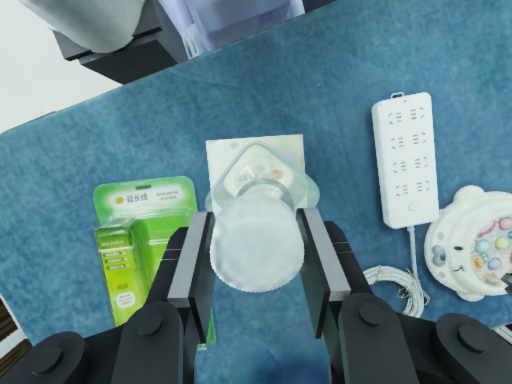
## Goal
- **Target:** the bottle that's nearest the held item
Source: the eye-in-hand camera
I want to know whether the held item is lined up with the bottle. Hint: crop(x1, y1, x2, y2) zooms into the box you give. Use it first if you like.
crop(180, 140, 320, 280)
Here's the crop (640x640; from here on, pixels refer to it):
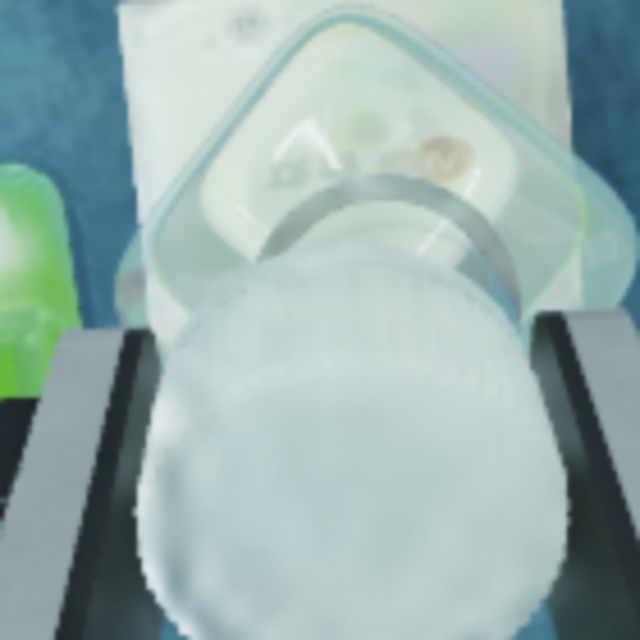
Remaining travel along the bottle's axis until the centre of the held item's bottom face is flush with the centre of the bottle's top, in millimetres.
Can't tell exactly when looking along the axis: about 24 to 38 mm. A look from the side would help.
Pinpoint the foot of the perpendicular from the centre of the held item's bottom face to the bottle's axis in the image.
(402, 408)
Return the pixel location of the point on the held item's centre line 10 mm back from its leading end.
(351, 480)
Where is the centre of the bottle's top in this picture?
(384, 312)
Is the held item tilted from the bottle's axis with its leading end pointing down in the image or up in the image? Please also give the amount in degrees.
16 degrees up
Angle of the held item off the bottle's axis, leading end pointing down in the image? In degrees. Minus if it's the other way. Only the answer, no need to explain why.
-16
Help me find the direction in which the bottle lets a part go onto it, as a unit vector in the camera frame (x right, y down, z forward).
[-0.01, -0.17, 0.98]
